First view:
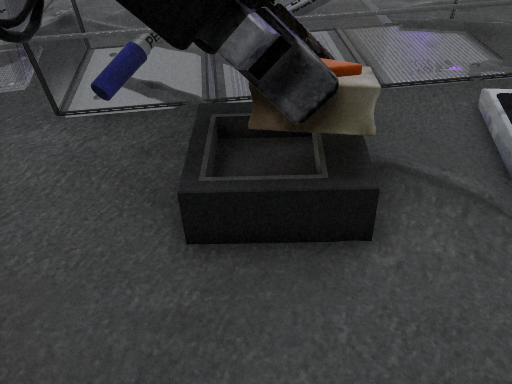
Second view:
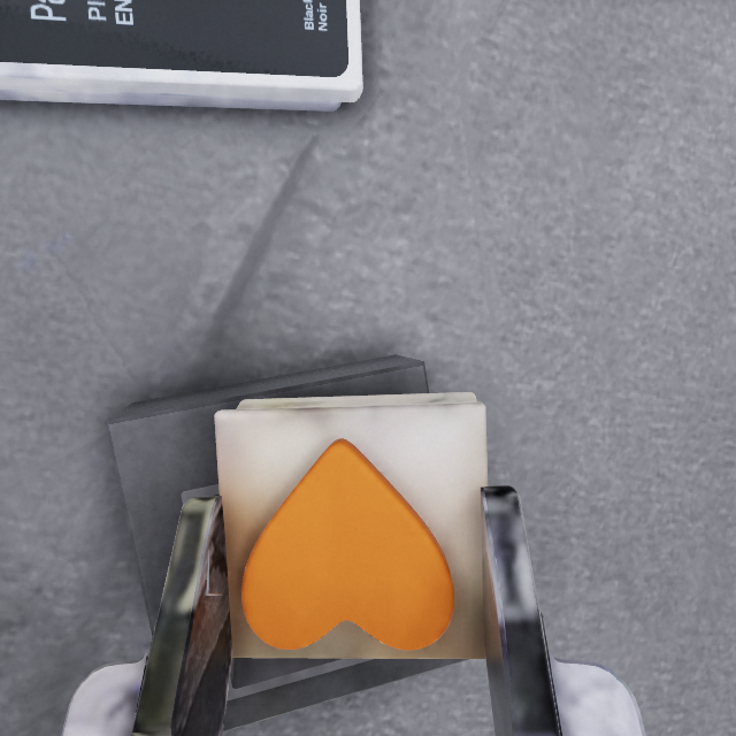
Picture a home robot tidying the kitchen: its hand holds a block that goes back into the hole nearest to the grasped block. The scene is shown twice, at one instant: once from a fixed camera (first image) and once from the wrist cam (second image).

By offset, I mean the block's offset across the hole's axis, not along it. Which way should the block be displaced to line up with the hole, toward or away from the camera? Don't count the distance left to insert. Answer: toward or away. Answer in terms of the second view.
away

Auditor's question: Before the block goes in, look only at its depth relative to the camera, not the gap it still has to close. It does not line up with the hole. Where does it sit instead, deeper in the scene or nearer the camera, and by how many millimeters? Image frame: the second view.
Nearer the camera, 19.5 mm

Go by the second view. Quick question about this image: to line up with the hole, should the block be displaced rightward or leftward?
It should be displaced leftward.

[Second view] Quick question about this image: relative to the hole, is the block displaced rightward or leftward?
It's displaced rightward.

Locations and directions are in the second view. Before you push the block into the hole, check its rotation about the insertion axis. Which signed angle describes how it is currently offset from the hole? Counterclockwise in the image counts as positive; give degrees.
-7°

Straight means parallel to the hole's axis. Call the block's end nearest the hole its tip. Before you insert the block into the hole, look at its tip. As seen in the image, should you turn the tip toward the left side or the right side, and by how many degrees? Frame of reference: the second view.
The left side, 15 degrees

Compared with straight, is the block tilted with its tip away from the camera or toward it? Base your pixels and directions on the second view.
It's tilted with its tip away from the camera.
